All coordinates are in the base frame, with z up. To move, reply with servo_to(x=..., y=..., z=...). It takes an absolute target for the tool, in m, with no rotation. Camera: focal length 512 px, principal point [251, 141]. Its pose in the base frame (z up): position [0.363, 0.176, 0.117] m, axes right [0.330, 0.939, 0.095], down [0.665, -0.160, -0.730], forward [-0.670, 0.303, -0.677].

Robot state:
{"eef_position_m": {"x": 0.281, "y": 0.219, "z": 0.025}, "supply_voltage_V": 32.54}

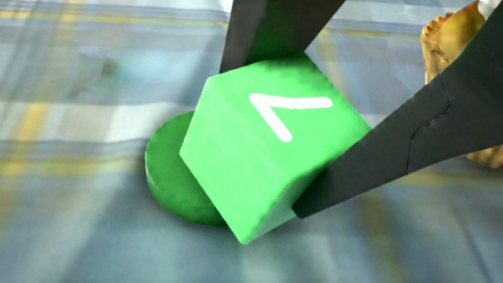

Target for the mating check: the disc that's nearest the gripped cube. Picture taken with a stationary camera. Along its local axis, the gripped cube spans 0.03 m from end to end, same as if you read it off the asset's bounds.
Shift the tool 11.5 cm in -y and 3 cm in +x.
servo_to(x=0.311, y=0.104, z=0.025)
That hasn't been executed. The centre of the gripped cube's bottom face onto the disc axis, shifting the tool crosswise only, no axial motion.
servo_to(x=0.261, y=0.216, z=0.025)
